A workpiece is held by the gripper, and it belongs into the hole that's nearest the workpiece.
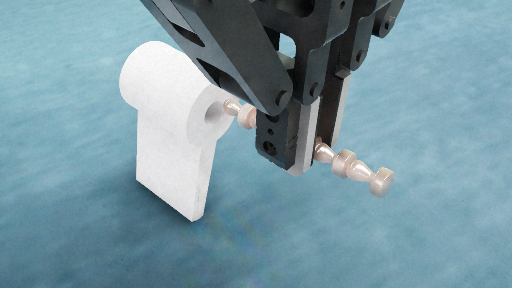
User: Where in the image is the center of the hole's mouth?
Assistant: [214, 113]
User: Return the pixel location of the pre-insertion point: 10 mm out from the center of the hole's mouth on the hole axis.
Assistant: [230, 123]
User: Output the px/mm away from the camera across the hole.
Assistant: 1.3
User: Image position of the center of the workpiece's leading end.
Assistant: [226, 104]
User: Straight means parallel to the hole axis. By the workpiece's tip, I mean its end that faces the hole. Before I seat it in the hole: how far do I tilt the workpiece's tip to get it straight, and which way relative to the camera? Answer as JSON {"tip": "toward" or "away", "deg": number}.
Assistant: {"tip": "toward", "deg": 2.6}
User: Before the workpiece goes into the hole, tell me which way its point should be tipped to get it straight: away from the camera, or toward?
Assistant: Toward
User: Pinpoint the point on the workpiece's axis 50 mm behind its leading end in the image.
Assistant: [319, 151]
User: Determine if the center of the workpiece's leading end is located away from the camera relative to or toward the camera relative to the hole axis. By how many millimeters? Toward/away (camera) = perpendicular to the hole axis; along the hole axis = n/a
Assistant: Away, 3.1 mm
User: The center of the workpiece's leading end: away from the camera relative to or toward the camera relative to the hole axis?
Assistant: Away
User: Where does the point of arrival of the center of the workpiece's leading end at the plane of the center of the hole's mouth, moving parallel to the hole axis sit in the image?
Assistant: [224, 103]
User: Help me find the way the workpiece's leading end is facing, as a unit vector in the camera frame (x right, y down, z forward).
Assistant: [-0.76, -0.41, 0.51]
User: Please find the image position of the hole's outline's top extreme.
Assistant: [221, 101]
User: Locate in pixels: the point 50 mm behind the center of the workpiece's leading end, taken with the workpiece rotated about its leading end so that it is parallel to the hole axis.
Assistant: [318, 156]
